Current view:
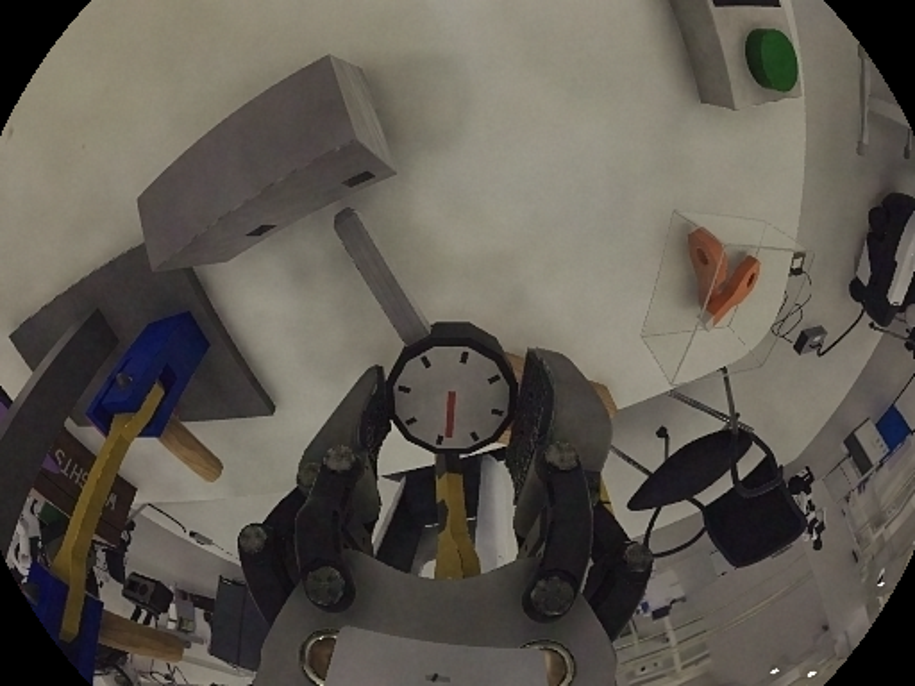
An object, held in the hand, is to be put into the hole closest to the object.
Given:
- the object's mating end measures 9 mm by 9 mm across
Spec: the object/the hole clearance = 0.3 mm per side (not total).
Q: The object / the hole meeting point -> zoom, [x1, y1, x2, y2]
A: [230, 130, 420, 320]
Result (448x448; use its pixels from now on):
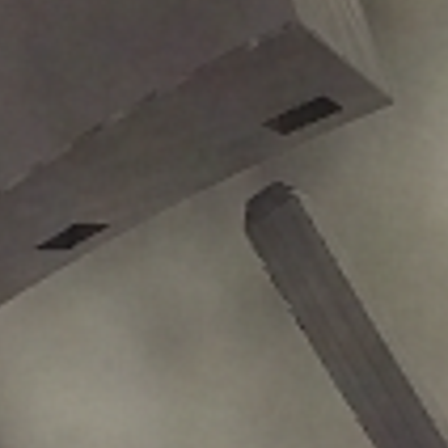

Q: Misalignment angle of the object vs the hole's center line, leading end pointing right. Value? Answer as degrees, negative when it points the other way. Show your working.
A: Leading end at (265, 192)
30 mm back along its center line: (373, 370)
If it were straight, that would be at (336, 389)
The difference has a component of 41.5 px right
At about 7.12 px/mm, that's 41.5 / 7.12 = 5.8 mm
Its tail end leans asin(5.8 / 30) = 11° that way, so its leading end points left
Final answer: -11

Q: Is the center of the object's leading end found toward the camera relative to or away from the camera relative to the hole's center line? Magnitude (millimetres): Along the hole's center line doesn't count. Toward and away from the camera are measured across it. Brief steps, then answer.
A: Leading end at (265, 192), hole at (303, 116)
Gap along the axis ≈ 8.0 mm
Pushed straight in, it lands at (249, 142)
Its miss has a component of 5.9 px away from the camera
Scale that way ≈ 2.07 px/mm
Offset = 5.9 / 2.07 = 2.9 mm
Final answer: Away, 2.9 mm

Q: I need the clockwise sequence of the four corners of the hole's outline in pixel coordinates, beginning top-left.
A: (259, 124), (323, 95), (344, 109), (284, 135)

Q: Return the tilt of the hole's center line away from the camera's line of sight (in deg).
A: 72 degrees

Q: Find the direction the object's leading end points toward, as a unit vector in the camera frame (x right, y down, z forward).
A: [-0.50, -0.83, -0.25]
